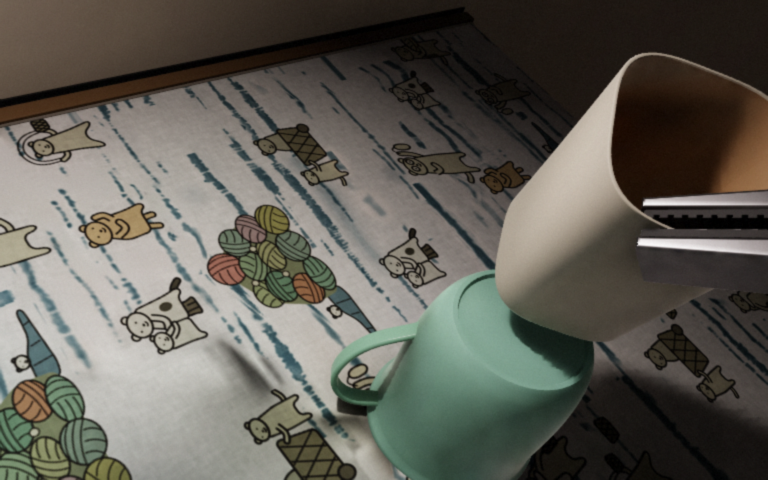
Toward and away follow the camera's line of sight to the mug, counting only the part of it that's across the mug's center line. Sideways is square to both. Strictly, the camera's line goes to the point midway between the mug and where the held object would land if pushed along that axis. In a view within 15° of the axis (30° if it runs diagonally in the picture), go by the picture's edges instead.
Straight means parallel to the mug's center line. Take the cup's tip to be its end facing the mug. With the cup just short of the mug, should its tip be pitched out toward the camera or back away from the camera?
Out toward the camera
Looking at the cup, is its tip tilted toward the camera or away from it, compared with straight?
away
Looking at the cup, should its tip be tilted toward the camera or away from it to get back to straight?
toward
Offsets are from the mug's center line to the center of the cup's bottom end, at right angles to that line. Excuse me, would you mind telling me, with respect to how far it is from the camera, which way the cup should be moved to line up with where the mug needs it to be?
Nearer the camera
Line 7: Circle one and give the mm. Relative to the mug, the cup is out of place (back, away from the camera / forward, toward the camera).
Back, away from the camera, 24.4 mm
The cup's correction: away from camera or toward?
Toward the camera.
